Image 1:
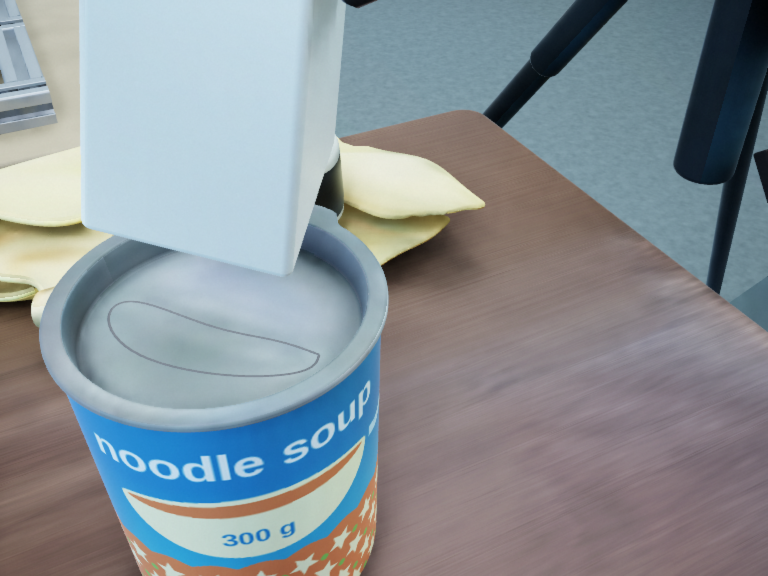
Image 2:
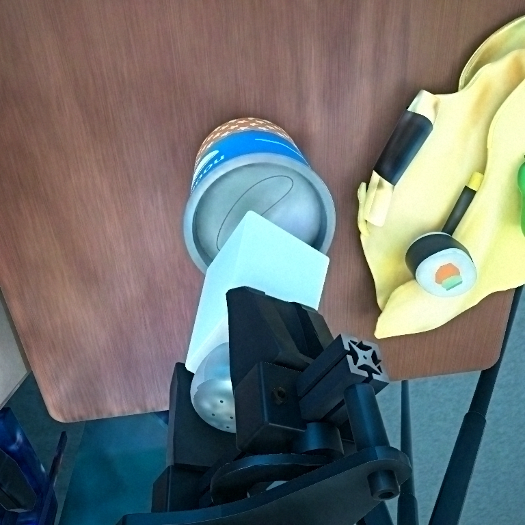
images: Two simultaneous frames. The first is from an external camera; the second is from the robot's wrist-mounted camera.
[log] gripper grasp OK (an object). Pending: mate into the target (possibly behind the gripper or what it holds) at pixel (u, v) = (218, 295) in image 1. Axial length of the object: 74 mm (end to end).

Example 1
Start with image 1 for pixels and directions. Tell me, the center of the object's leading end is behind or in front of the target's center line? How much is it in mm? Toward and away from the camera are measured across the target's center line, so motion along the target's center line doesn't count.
0 mm
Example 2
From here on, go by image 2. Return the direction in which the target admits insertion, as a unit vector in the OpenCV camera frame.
[-0.11, -0.48, 0.87]
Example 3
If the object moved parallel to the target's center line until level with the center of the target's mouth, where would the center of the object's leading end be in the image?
x=260, y=236
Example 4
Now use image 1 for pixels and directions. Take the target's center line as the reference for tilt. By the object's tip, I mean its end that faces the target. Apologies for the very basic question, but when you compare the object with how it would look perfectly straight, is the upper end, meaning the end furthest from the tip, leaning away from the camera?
No
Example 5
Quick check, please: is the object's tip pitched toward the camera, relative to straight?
No
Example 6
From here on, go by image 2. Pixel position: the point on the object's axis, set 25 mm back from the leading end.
x=257, y=303
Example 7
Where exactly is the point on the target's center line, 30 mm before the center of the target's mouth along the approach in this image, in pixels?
x=269, y=261
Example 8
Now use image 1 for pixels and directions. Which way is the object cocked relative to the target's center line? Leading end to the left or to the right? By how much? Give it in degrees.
8.2° left
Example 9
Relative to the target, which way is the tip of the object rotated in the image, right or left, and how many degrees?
Left, 8.2 degrees
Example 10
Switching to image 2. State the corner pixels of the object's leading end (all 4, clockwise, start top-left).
x=249, y=207, x=331, y=257, x=281, y=312, x=206, y=269
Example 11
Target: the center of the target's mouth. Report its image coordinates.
x=260, y=228
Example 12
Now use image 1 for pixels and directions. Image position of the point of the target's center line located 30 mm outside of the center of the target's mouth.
x=193, y=160
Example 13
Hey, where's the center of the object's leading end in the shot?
x=218, y=182
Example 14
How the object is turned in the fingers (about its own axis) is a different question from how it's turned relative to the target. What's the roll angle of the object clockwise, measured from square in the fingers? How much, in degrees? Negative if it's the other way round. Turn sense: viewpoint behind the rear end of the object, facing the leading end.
1.8
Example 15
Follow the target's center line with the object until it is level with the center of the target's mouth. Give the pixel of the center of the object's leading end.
x=235, y=291
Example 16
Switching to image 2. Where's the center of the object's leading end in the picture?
x=267, y=263
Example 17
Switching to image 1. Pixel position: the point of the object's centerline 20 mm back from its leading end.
x=222, y=90
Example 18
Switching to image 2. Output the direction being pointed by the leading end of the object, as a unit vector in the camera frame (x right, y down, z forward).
[0.14, -0.56, 0.81]
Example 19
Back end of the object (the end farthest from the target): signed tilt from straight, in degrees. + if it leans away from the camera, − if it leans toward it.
2.8°
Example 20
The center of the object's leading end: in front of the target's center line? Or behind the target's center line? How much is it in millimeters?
3 mm behind
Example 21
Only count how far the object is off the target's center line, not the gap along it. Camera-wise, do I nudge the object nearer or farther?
nearer
